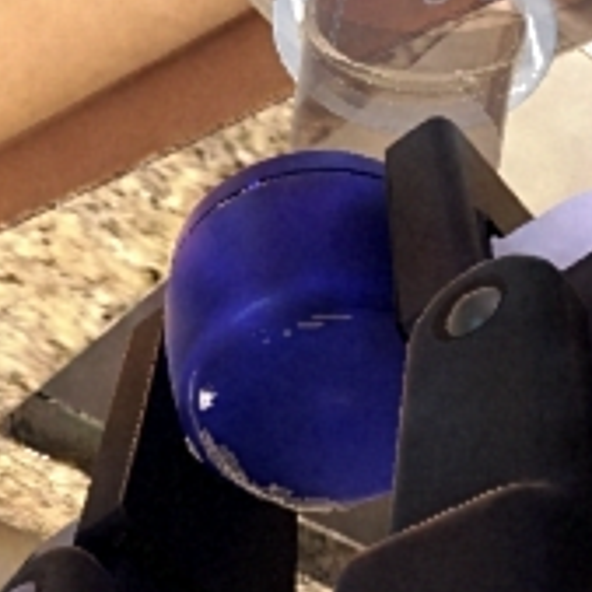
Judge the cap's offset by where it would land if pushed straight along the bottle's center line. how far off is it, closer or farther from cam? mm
farther, 5 mm
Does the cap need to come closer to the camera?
Yes.
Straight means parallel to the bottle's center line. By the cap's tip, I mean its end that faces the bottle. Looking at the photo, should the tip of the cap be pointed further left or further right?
It should be pointed further right.
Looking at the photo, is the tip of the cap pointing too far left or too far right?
It's pointing too far left.
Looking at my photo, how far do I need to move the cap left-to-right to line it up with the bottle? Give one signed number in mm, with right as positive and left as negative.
+6 mm
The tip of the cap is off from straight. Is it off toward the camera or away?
away
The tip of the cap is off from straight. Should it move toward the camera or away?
toward
